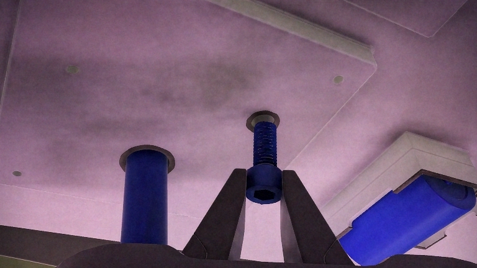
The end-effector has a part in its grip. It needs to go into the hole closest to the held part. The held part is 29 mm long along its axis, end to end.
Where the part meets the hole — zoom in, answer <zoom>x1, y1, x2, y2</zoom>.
<zoom>180, 70, 320, 210</zoom>
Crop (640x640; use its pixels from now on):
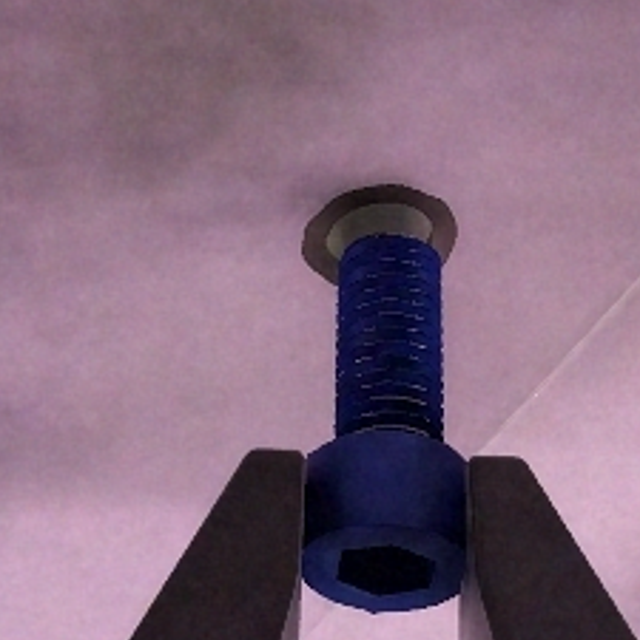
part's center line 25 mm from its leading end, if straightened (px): (437, 518)
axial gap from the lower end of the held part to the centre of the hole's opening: 0.004 m
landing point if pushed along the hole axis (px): (383, 225)
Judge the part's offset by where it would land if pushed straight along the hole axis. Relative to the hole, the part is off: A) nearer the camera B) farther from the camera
A
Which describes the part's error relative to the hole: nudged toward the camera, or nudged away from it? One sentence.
It's nudged toward the camera.
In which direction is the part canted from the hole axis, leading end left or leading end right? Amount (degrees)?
right, 9.6 degrees
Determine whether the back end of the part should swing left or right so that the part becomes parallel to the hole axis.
right
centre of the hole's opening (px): (379, 239)
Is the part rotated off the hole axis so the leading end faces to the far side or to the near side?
near side
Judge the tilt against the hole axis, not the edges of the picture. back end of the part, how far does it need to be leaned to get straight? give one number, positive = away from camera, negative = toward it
-1.9°
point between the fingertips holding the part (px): (366, 501)
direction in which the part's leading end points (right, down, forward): [0.06, -0.79, 0.61]
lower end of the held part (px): (390, 260)
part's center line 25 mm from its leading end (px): (381, 530)
